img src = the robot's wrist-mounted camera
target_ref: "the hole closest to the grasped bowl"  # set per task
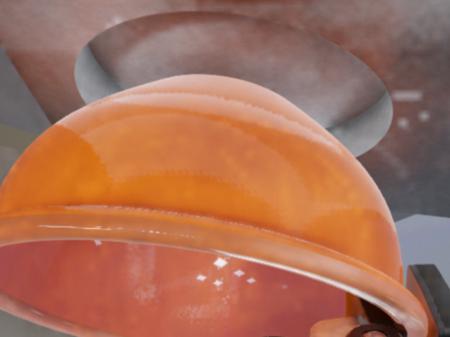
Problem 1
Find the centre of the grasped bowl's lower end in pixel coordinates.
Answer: [221, 127]
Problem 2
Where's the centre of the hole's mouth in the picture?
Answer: [233, 110]
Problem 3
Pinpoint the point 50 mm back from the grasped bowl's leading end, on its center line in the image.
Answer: [190, 308]
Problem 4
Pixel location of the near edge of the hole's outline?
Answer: [248, 15]
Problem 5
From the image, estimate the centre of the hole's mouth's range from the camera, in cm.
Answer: 17.2 cm
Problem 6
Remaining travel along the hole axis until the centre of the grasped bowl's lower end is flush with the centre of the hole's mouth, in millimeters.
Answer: 1.9 mm
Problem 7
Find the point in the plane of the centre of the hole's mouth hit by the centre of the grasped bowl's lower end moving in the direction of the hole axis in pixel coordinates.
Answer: [222, 120]
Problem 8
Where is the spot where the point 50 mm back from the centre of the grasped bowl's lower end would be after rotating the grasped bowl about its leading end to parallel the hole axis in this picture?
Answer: [194, 311]
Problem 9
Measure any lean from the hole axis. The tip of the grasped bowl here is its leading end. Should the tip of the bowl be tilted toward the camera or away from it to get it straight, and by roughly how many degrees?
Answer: Toward the camera, 4°
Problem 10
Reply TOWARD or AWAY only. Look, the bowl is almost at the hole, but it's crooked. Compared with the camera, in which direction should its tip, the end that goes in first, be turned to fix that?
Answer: TOWARD
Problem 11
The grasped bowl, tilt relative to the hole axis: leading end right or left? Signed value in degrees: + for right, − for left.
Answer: 1
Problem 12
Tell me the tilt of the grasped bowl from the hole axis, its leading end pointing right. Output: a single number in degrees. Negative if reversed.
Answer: 1
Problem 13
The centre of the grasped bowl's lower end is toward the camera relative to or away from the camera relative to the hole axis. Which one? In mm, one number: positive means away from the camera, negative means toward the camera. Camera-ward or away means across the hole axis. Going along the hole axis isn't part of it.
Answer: 6.8
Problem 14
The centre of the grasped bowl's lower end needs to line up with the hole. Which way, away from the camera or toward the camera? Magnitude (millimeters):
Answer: Toward, 6.8 mm
